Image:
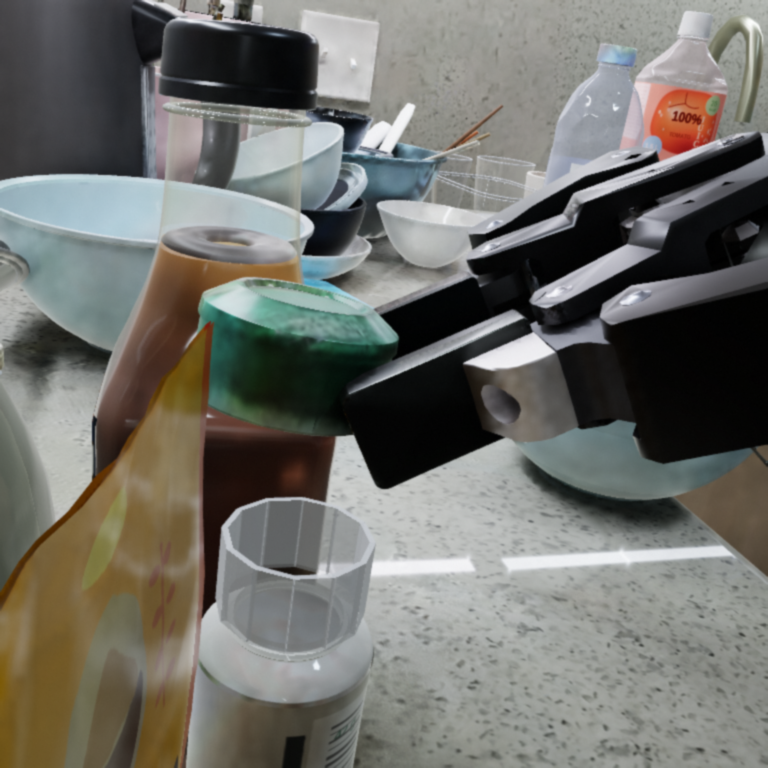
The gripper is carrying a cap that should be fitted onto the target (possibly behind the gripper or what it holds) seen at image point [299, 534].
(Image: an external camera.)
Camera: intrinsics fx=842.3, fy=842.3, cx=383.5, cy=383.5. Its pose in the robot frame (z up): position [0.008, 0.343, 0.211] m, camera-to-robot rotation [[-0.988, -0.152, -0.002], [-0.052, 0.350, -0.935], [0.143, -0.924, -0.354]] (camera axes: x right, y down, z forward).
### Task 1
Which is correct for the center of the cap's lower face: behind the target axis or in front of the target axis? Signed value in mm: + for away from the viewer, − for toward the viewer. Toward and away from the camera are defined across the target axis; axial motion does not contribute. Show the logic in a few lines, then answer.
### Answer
Bottom at (283,402), target at (299,534)
Gap along the axis ≈ 30.1 mm
Pushed straight on, it lands at (269,528)
Its miss has a component of 3.5 px away from the viewer
Scale that way ≈ 2.41 px/mm
Offset = 3.5 / 2.41 = 1.5 mm
Answer: 1.5
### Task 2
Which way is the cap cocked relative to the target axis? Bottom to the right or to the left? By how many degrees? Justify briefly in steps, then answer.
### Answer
Bottom at (283,402)
20 mm back along its center line: (302,309)
If it were straight, that would be at (293,310)
The difference has a component of 9.1 px to the right
At about 5.03 px/mm, that's 9.1 / 5.03 = 1.8 mm
Its top leans asin(1.8 / 20) = 5° that way, so its bottom points to the left
Answer: left, 5°
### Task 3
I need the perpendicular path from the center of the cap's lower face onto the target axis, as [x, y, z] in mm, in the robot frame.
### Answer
[-6.8, 0.8, 0.0]
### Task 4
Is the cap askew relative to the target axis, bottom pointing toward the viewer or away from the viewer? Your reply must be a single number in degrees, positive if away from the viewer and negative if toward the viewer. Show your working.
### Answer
If it were straight, the cap would be seen about 67° from end-on
It's seen about 73° from end-on
Its top leans 73 - 67 = 6° away from the viewer, so its bottom points toward the viewer
Answer: -6
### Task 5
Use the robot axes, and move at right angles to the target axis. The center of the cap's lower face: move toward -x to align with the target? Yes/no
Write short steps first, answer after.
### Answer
Move to the right ≈ 6.7 mm, along [-0.99, -0.10, 0.00]
Move away from the viewer ≈ -1.4 mm, along [0.10, -0.99, 0.00]
x: 6.7 × -0.99 + -1.4 × 0.1 = -6.8 mm
Answer: yes
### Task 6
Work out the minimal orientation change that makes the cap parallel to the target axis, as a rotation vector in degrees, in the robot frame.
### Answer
[-6, 5, 0]
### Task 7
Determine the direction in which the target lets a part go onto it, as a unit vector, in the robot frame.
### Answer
[0.00, 0.00, -1.00]
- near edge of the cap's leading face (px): (278,434)
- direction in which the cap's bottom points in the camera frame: [-0.23, 0.94, 0.25]
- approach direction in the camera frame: [-0.14, 0.92, 0.35]
